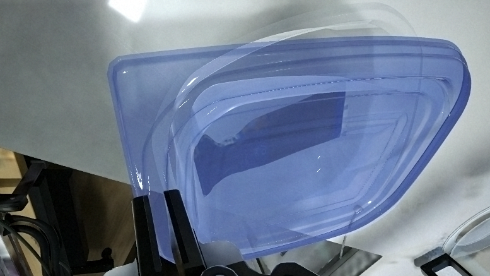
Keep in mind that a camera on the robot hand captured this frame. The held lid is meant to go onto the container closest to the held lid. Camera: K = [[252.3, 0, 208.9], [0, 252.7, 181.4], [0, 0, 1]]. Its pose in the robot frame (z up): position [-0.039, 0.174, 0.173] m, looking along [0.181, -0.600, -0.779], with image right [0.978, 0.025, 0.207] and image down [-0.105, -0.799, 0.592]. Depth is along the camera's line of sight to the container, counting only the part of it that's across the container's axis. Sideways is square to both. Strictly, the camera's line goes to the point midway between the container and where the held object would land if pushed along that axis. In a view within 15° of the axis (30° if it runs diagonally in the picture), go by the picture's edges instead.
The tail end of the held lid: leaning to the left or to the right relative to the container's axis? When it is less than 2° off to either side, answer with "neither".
neither

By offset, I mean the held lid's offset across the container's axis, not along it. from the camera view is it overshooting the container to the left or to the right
to the left

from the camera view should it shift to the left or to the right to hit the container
to the right

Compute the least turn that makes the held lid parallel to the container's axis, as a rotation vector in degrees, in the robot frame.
[-4, -5, 0]

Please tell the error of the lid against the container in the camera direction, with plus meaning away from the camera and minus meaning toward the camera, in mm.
-21.7 mm

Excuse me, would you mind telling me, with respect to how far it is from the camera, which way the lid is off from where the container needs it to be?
Too near the camera

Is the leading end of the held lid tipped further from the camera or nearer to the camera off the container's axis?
nearer

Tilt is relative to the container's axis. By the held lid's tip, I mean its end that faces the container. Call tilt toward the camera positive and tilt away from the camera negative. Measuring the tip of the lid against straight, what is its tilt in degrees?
+6°

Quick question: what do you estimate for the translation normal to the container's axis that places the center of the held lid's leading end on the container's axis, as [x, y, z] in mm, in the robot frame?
[16.0, -14.7, 0.0]

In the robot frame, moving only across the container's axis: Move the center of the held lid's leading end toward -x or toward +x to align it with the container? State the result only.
+x

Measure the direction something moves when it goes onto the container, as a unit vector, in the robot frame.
[0.00, 0.00, -1.00]

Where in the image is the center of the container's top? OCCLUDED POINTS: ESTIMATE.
[312, 183]

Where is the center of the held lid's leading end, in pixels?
[301, 174]

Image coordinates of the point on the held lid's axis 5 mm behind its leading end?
[307, 180]

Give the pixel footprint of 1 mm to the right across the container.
1.8

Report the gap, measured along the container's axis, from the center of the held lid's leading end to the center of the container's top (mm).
9.5 mm

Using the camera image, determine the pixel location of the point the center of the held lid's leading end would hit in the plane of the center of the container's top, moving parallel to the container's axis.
[293, 164]

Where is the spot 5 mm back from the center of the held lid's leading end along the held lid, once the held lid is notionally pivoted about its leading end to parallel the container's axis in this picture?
[306, 180]

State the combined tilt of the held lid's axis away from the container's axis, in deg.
6°
